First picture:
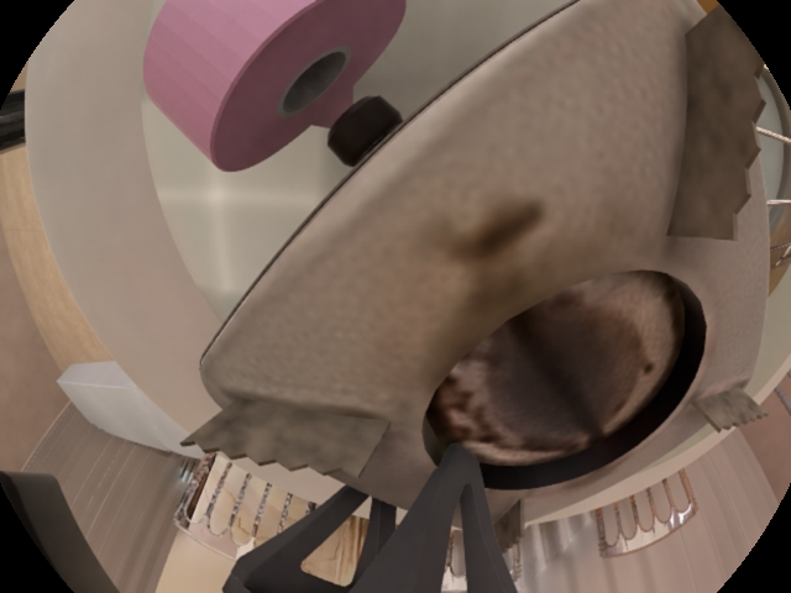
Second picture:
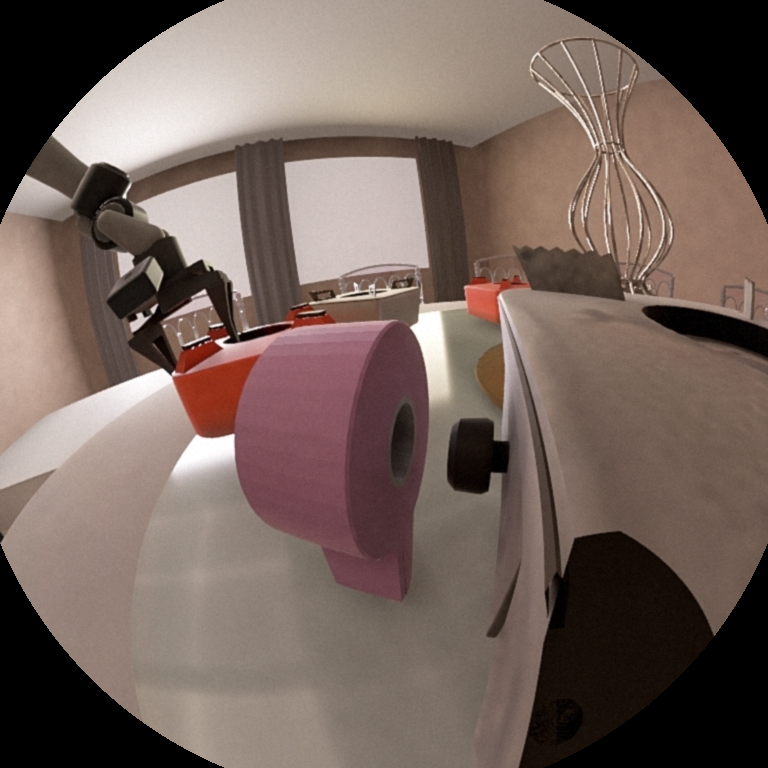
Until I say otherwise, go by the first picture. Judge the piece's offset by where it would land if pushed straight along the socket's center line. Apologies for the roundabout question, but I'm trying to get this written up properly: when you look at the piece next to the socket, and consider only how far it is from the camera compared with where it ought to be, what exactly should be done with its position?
Move it closer to the camera
